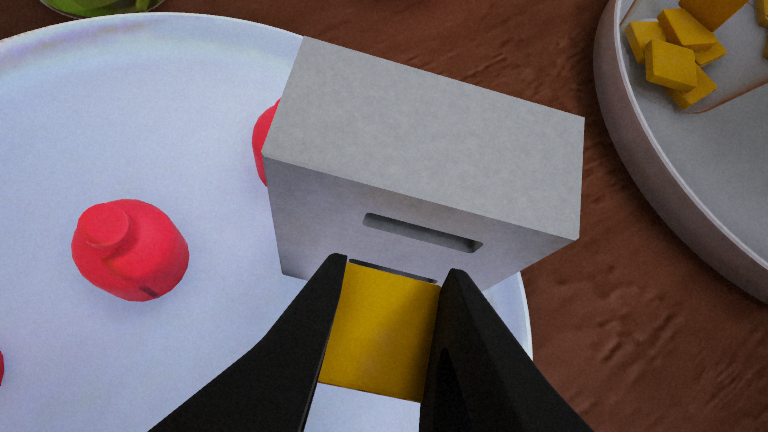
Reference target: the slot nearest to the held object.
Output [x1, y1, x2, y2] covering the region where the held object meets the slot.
[280, 140, 570, 430]
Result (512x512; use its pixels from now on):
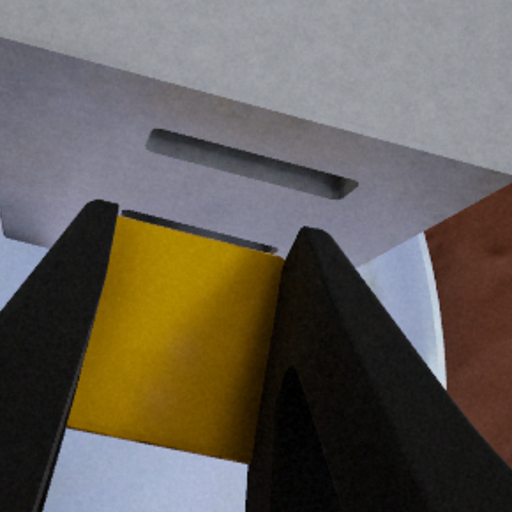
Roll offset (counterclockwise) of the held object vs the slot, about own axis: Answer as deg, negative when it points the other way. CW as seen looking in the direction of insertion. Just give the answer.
-6
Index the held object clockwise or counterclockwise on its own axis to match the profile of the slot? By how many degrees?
counterclockwise, 6°
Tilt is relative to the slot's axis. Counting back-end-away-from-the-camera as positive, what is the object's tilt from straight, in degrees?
4 degrees
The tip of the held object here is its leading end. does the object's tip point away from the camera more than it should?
no
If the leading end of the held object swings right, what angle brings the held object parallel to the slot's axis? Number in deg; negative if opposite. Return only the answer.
1
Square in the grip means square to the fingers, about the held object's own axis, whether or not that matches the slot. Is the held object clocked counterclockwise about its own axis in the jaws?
no
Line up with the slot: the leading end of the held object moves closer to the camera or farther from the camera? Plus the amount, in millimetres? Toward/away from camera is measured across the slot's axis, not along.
farther, 0.1 mm
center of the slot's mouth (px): (250, 165)
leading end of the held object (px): (196, 238)
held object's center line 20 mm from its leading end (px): (161, 418)
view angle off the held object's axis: 78°
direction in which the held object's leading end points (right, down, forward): [0.19, -0.93, 0.32]
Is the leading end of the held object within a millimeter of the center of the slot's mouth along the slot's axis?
no
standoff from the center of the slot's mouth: 10.2 mm
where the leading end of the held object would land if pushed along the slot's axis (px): (213, 157)
